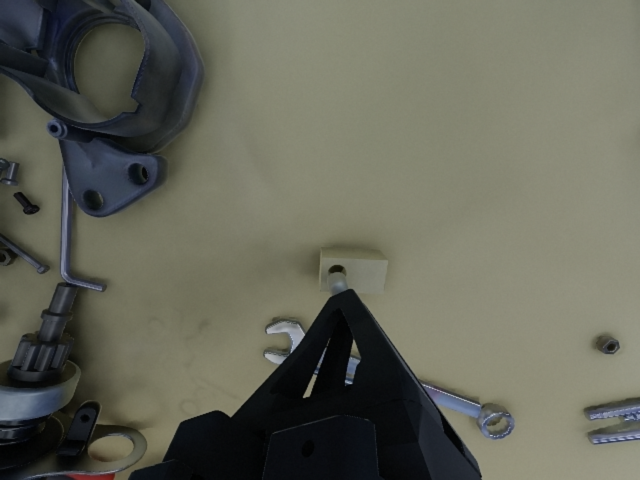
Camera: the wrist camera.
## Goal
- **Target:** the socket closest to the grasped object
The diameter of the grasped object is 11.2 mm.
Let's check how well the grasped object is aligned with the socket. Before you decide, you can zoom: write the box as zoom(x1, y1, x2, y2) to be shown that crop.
zoom(290, 240, 390, 340)
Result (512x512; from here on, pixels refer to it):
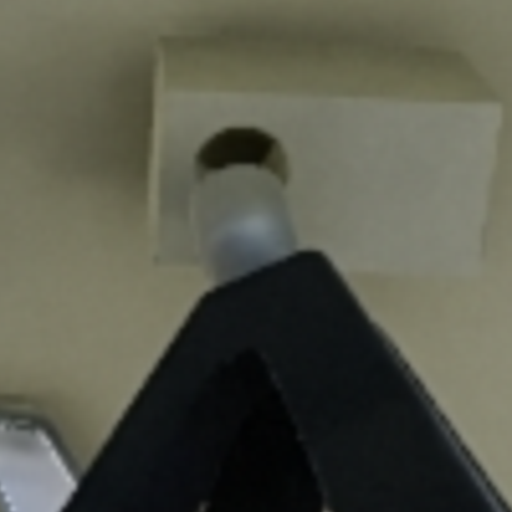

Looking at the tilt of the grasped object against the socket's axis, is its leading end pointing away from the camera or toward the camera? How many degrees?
20.3 degrees toward

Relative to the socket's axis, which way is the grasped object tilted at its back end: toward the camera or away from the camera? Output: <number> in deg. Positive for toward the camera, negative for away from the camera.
-20.3
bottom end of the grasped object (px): [238, 200]
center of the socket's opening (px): [241, 172]
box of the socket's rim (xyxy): [193, 126, 289, 217]
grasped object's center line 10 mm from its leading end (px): [251, 262]
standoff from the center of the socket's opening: 9.1 mm
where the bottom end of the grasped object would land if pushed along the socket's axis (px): [231, 172]
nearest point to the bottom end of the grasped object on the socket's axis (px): [248, 200]
